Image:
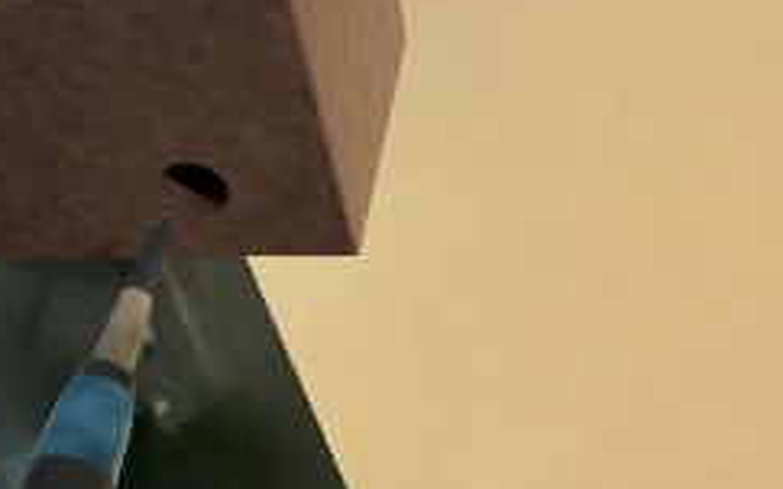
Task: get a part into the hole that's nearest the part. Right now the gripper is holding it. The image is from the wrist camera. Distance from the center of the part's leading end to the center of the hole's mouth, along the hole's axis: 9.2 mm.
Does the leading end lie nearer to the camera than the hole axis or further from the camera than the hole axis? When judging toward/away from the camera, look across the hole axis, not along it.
Nearer

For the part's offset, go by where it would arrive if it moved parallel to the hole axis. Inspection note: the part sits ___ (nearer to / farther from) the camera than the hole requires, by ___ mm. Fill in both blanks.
Nearer to, 2.9 mm

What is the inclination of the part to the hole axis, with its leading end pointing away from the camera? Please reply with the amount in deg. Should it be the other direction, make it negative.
6

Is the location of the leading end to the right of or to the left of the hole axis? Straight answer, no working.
Left

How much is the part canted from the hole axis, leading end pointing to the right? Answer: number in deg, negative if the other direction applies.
1

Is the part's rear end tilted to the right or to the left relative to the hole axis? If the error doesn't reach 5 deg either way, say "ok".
ok

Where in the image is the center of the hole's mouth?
[193, 188]

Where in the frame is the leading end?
[165, 218]

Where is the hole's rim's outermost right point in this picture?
[229, 200]

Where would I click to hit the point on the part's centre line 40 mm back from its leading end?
[85, 438]

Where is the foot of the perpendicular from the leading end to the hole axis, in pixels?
[179, 234]

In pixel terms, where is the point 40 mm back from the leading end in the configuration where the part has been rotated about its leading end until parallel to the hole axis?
[89, 452]

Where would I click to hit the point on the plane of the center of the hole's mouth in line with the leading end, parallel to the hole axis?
[181, 171]
